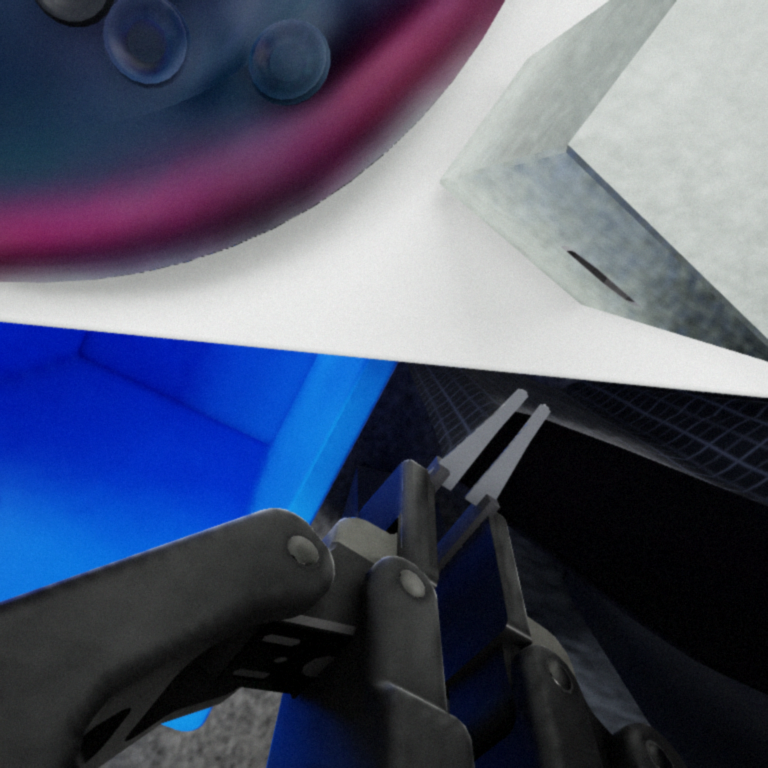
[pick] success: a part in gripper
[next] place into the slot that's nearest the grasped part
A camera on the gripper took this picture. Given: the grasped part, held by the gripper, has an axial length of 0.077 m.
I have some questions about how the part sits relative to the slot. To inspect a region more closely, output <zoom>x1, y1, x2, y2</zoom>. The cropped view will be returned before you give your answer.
<zoom>338, 130, 768, 560</zoom>
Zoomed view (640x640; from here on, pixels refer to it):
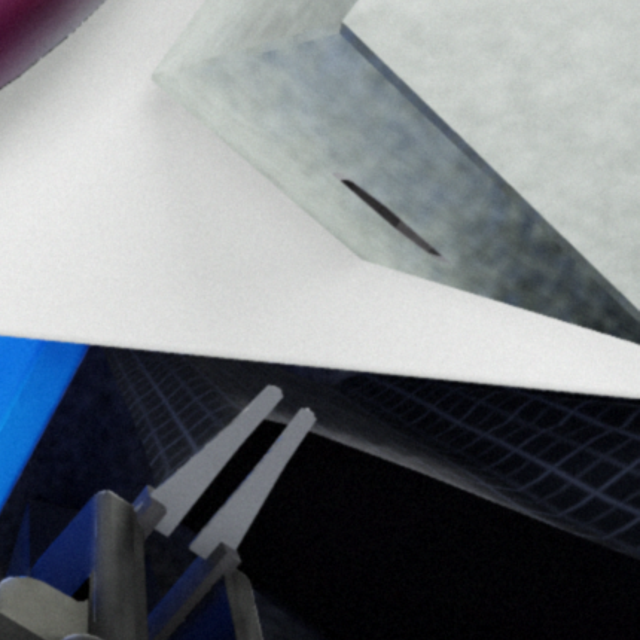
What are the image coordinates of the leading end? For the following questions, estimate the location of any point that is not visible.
(294, 399)
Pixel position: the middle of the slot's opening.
(390, 217)
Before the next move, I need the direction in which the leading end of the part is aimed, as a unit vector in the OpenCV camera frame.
[0.58, -0.79, -0.21]
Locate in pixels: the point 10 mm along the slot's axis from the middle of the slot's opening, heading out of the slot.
(343, 276)
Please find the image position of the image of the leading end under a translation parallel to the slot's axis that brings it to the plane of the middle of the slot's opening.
(421, 243)
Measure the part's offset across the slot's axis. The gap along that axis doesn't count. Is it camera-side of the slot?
No.
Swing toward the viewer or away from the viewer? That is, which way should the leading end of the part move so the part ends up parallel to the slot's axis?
away
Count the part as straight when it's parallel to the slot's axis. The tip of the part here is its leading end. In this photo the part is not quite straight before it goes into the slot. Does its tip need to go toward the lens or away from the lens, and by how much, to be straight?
Away from the lens, 4°
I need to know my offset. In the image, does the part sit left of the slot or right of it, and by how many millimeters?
Right of it, 5 mm
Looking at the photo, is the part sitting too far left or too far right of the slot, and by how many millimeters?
Too far right, 5 mm
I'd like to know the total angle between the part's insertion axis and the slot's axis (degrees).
4 degrees
